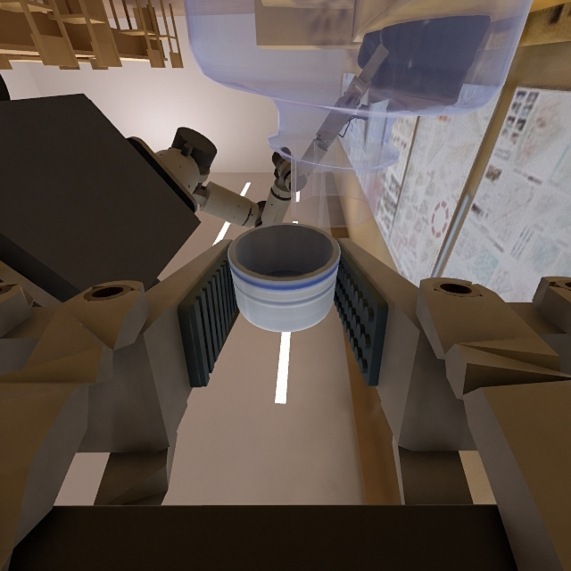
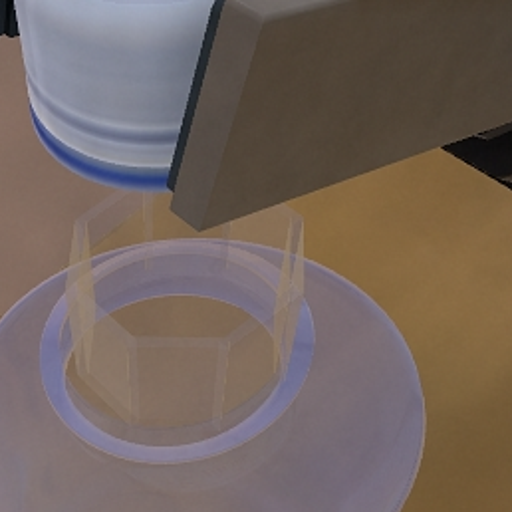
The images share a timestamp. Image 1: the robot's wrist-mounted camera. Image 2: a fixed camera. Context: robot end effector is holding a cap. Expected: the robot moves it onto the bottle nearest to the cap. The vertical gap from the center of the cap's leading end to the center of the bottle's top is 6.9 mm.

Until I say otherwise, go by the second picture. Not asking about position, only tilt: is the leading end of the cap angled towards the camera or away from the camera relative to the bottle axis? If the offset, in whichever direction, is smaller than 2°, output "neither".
neither
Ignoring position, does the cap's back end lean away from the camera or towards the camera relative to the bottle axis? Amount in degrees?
1° towards
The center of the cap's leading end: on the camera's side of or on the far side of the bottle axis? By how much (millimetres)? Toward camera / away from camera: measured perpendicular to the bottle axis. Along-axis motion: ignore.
19.7 mm to the far side
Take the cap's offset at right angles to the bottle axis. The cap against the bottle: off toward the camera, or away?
away
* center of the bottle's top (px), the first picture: (332, 208)
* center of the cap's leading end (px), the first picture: (283, 247)
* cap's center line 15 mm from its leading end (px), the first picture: (284, 285)
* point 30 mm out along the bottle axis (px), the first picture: (325, 282)
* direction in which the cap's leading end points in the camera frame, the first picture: [-0.02, -0.78, -0.63]
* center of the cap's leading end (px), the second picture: (171, 88)
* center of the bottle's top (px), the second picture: (184, 254)
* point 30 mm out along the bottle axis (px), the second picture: (192, 17)
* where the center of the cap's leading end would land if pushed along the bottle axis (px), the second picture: (171, 134)
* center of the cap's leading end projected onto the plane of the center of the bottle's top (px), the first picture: (283, 226)
